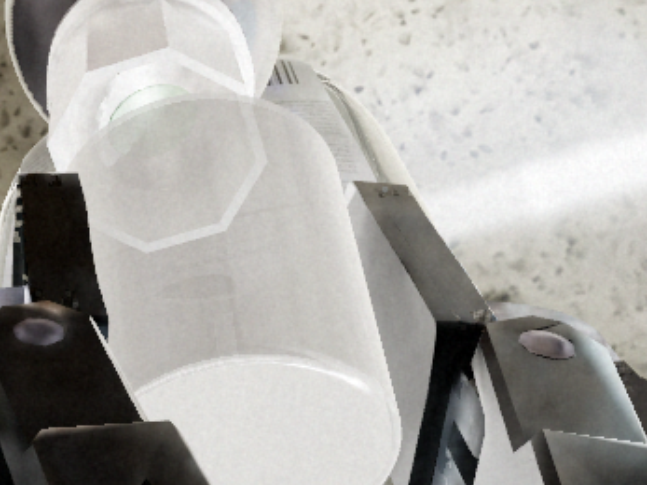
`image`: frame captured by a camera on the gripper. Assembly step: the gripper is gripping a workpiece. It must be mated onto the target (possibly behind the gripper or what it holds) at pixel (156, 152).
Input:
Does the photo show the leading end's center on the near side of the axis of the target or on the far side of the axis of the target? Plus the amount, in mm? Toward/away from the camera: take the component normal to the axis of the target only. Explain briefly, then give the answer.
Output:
Leading end at (196, 205), target at (156, 152)
Gap along the axis ≈ 15.6 mm
Pushed straight on, it lands at (189, 162)
Its miss has a component of 14.1 px to the far side
Scale that way ≈ 6.8 px/mm
Offset = 14.1 / 6.8 = 2.1 mm
Answer: far side, 2.1 mm
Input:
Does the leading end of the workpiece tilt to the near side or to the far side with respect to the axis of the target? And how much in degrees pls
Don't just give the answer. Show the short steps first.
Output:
Leading end at (196, 205)
30 mm back along its center line: (229, 383)
If it were straight, that would be at (215, 312)
The difference has a component of 80.2 px to the far side
At about 8.1 px/mm, that's 80.2 / 8.1 = 9.9 mm
Its tail end leans asin(9.9 / 30) = 19° that way, so its leading end points to the near side
Answer: near side, 19 degrees
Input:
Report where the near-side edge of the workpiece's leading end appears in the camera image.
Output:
(182, 94)
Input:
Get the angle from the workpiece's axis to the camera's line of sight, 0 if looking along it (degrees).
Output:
42 degrees
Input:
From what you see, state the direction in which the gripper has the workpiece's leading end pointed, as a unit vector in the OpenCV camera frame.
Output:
[-0.01, -0.66, 0.75]
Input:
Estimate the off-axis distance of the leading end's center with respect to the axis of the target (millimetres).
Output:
4.7 mm
